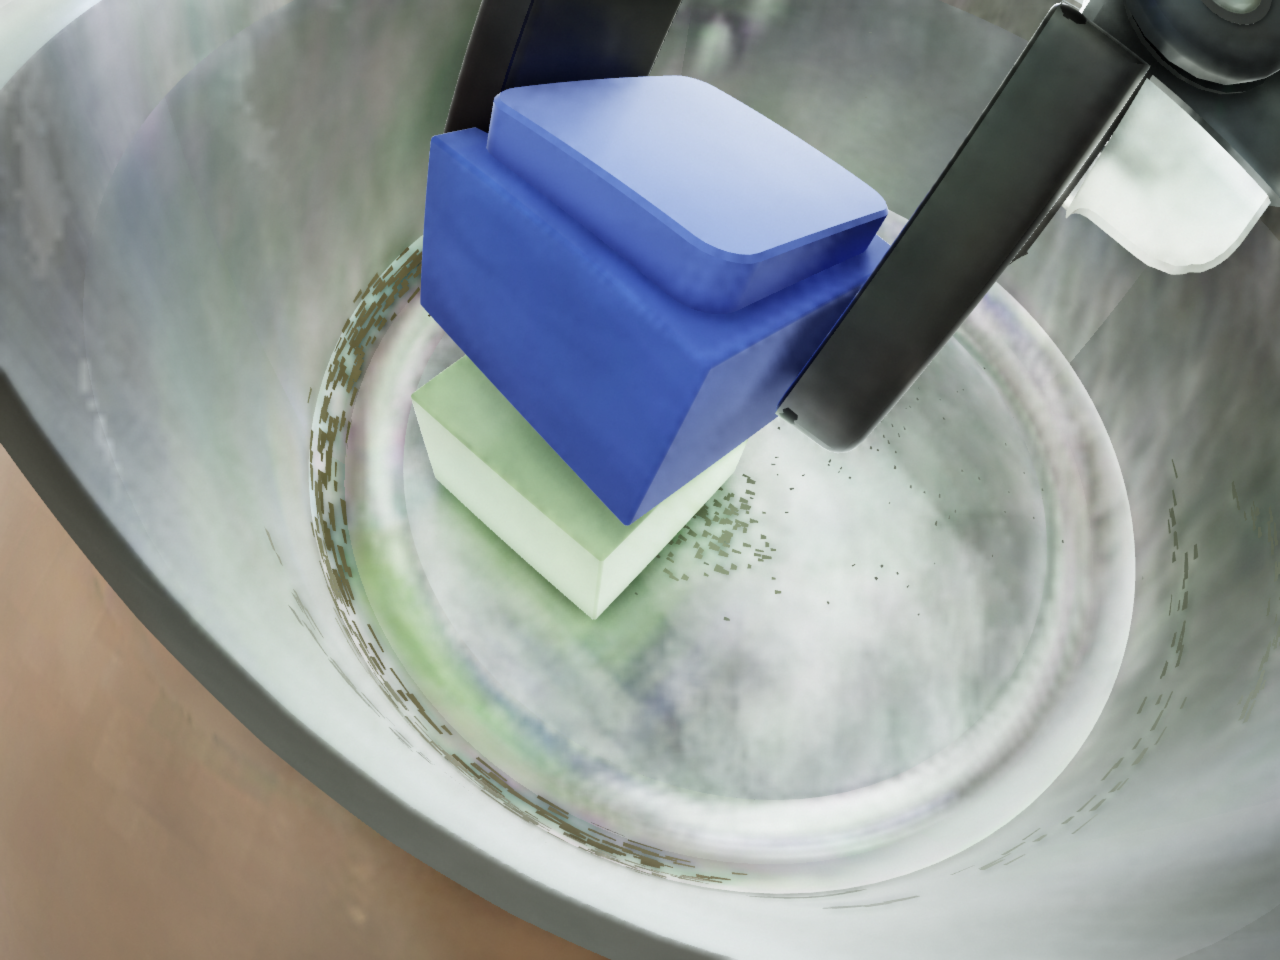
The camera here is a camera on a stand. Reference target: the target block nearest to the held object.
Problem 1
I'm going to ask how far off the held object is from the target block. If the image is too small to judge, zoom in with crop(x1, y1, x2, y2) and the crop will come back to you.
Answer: crop(250, 120, 970, 840)
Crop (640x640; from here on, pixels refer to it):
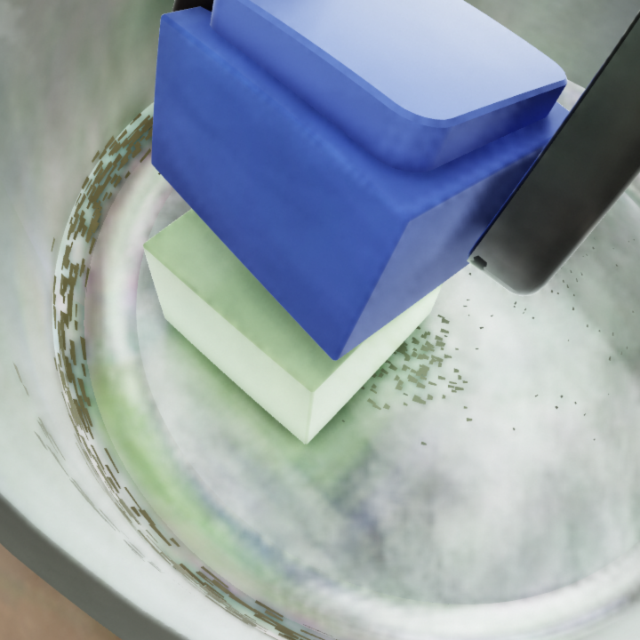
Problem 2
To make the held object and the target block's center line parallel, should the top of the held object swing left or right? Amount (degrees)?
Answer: Left, 9 deg
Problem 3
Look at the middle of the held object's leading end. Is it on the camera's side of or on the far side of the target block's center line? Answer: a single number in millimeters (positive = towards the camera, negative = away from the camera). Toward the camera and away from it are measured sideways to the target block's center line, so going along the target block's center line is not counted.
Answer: 2.4
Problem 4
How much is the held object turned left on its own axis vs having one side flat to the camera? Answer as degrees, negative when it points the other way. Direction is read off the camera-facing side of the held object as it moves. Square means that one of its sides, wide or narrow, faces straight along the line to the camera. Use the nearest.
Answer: 33
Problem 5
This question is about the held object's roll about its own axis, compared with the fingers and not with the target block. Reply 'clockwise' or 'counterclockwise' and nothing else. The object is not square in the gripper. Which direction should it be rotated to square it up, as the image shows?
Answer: counterclockwise
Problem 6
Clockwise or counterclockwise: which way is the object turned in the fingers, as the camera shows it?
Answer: clockwise
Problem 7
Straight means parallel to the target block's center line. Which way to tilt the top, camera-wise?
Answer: Toward the camera.
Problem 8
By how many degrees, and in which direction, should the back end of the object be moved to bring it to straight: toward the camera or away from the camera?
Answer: 3°, toward the camera
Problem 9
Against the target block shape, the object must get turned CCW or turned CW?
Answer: CCW
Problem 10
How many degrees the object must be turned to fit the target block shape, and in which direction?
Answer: 6° counterclockwise
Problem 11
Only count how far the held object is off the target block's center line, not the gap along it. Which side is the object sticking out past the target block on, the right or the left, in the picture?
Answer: right
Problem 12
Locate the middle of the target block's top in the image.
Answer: [304, 239]
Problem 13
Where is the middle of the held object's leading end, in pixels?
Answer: [338, 197]
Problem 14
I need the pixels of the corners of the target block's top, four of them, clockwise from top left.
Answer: [138, 241], [299, 134], [463, 241], [312, 393]
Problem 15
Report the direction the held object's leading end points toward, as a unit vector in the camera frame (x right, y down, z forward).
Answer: [-0.27, 0.55, 0.79]
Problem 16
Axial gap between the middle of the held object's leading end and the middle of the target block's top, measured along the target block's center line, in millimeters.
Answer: 11.0 mm
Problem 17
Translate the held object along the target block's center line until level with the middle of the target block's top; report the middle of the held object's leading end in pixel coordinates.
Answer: [329, 256]
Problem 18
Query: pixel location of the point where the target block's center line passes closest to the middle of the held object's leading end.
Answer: [309, 180]
